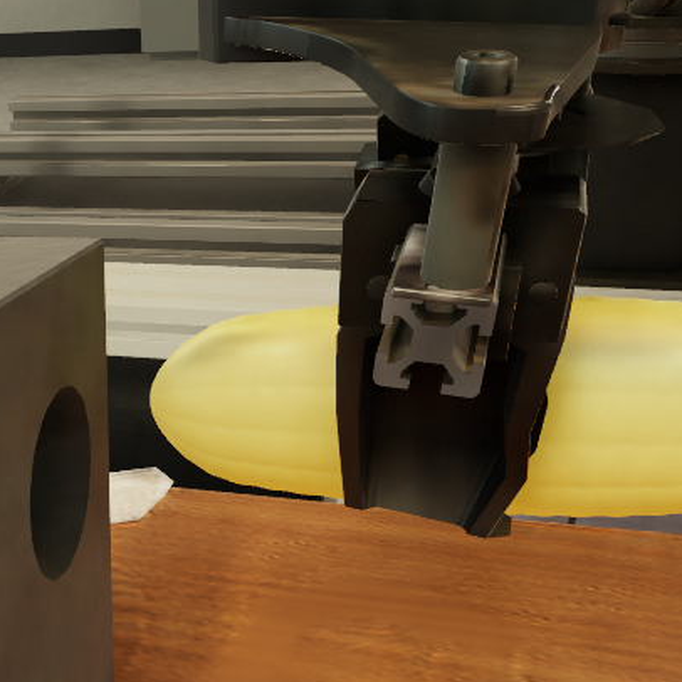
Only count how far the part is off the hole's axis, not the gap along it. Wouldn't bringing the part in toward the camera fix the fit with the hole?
Yes

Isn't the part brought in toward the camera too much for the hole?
No

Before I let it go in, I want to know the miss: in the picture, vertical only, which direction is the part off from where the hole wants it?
Up

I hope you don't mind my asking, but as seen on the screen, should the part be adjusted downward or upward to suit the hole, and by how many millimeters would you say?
Downward, 14 mm

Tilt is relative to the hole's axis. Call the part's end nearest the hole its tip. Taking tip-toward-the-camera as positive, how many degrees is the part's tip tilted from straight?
-3 degrees

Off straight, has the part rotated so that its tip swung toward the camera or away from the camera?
Away from the camera

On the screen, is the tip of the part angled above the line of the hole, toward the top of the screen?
No

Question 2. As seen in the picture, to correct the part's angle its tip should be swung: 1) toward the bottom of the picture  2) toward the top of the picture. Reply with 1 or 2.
2
